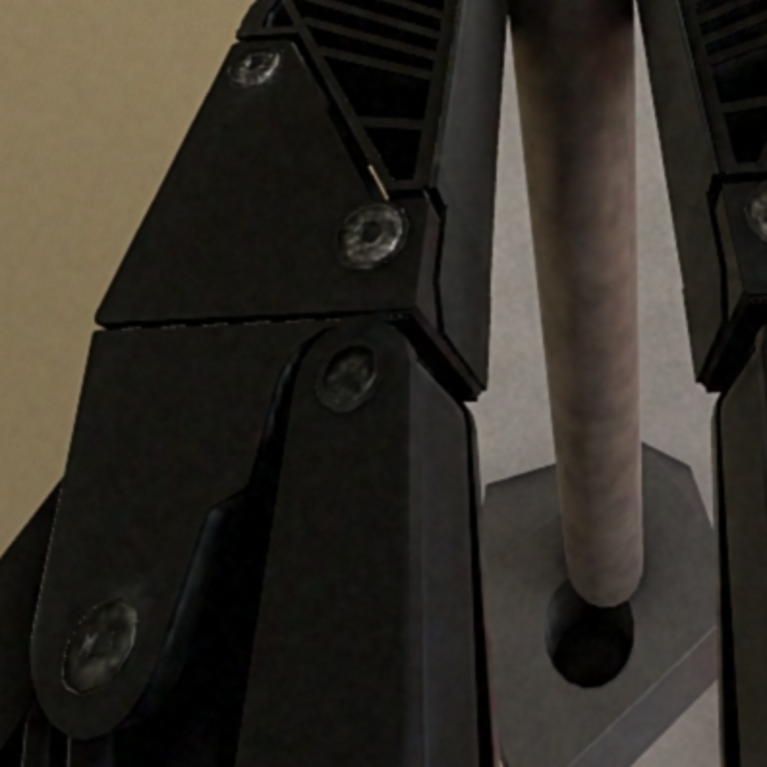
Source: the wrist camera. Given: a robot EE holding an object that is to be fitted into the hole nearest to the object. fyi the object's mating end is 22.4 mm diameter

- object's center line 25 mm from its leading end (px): [601, 506]
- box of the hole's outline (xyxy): [543, 572, 634, 687]
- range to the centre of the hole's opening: 20.8 cm
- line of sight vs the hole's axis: 24 degrees
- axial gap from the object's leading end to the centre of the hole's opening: 0.7 mm
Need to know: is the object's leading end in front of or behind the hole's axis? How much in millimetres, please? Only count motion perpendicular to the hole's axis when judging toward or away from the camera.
behind, 14.3 mm
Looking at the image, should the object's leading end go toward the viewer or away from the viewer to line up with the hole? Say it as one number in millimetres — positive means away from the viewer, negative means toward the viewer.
-14.3
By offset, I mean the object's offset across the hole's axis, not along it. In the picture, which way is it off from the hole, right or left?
right
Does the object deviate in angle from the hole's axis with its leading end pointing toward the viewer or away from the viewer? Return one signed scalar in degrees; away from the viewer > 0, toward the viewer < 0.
1
